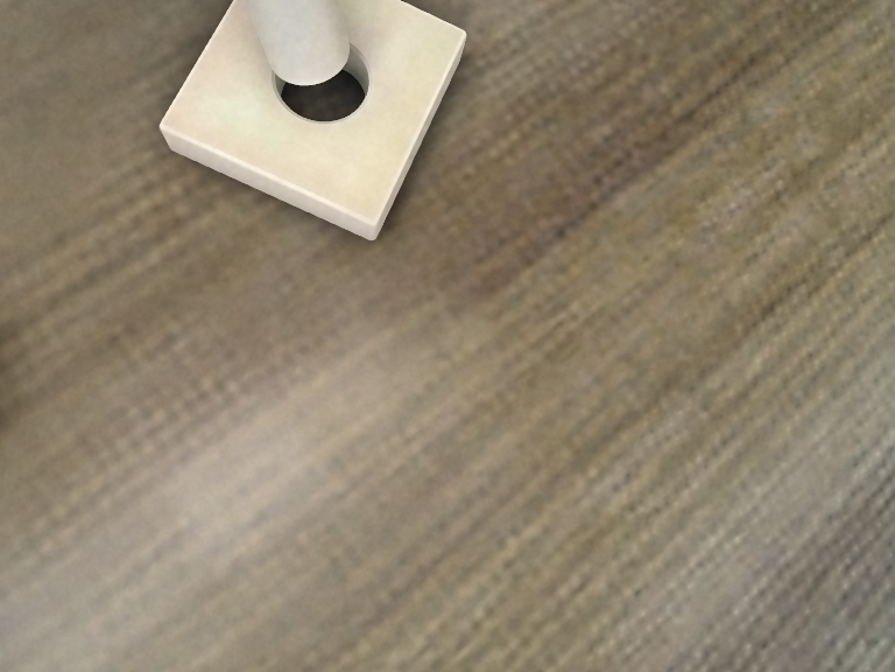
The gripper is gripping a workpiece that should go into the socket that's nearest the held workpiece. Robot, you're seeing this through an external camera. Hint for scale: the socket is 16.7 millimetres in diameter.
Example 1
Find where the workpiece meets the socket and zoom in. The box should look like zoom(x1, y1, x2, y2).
zoom(200, 0, 420, 220)
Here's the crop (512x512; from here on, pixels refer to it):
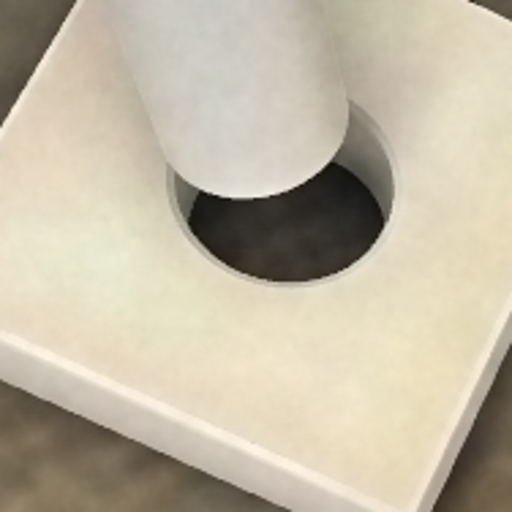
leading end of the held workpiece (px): (255, 123)
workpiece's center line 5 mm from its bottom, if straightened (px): (251, 84)
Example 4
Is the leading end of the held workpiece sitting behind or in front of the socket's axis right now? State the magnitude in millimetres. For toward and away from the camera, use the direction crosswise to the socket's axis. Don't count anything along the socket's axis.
2.0 mm behind
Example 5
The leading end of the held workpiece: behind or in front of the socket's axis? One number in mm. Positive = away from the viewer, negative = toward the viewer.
2.0
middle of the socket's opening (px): (285, 181)
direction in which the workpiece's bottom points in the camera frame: [0.05, 0.34, 0.94]
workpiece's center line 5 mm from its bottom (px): (239, 75)
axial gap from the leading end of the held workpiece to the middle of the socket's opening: 4.9 mm
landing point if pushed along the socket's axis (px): (258, 159)
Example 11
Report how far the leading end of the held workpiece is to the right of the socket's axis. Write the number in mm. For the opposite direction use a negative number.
-2.0
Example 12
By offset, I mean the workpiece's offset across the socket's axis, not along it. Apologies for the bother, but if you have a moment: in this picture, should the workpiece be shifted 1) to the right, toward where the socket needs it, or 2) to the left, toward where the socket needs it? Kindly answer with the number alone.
1
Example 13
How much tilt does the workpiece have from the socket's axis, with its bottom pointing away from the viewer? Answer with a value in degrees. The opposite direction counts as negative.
-10
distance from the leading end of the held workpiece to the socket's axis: 2.9 mm
